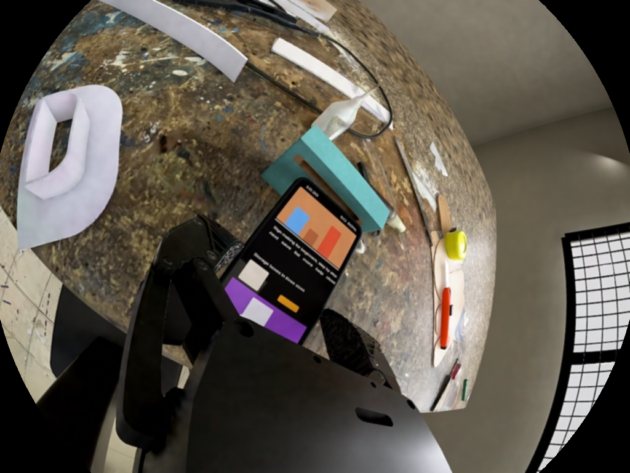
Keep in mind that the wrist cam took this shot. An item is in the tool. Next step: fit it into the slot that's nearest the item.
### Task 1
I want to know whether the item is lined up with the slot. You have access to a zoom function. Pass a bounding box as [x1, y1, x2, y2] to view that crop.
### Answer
[160, 120, 390, 350]
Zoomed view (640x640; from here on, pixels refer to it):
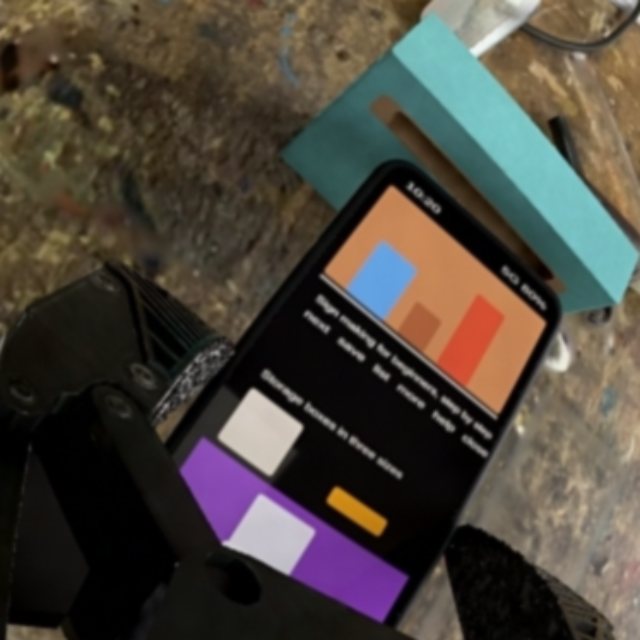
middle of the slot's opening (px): (474, 201)
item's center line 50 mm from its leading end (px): (408, 348)
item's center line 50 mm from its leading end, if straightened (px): (408, 349)
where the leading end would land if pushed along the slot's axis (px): (495, 211)

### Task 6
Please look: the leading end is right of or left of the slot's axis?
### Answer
right

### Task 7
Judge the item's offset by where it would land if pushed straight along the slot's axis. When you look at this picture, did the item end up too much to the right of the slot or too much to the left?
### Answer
right

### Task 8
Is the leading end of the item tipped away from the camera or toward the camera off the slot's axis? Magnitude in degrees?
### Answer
0°

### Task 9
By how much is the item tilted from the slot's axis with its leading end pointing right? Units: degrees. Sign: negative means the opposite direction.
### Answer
0

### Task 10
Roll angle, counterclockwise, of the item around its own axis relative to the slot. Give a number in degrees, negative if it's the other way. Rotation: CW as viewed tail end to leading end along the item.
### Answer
8
